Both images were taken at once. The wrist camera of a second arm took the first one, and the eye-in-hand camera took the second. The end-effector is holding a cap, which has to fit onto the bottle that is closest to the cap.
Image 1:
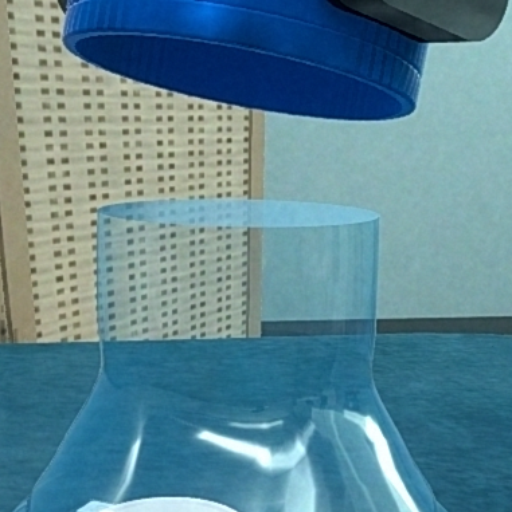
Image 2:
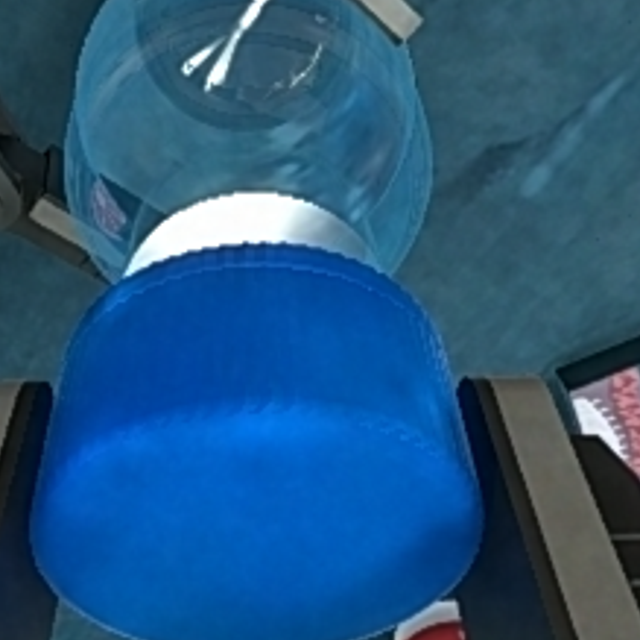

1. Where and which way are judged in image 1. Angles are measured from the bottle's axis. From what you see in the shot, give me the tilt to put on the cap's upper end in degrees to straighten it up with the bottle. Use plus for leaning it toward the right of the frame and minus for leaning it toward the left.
-9°
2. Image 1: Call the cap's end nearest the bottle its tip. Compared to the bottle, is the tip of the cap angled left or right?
Left.
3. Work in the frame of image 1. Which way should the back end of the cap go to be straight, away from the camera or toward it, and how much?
Toward the camera, 8 degrees.
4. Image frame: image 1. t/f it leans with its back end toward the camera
false
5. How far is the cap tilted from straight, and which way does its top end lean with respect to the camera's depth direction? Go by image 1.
8 degrees, top end away from the camera
